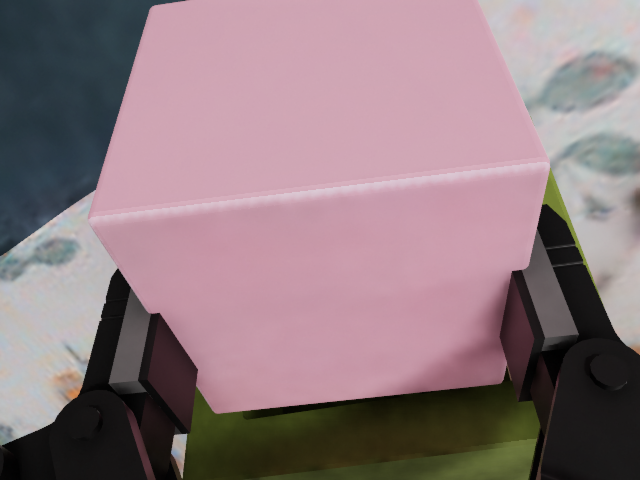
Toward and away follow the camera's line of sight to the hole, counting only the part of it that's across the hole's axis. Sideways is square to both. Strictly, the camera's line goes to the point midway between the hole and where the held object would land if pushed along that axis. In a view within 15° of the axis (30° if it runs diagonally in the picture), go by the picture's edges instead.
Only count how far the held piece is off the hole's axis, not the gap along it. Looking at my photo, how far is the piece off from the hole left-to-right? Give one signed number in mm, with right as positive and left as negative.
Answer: -4 mm
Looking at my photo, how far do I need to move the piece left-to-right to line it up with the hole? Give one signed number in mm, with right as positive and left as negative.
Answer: +4 mm
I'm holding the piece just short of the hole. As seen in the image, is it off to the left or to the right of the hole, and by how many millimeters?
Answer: To the left, 4 mm
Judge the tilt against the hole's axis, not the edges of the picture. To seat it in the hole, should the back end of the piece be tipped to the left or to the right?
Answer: left
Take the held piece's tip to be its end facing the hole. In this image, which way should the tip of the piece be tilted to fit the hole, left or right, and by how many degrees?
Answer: Right, 9 degrees
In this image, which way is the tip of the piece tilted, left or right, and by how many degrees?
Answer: Left, 9 degrees
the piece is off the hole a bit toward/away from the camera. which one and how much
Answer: toward, 3 mm
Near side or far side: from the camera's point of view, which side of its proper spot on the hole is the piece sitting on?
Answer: Near side
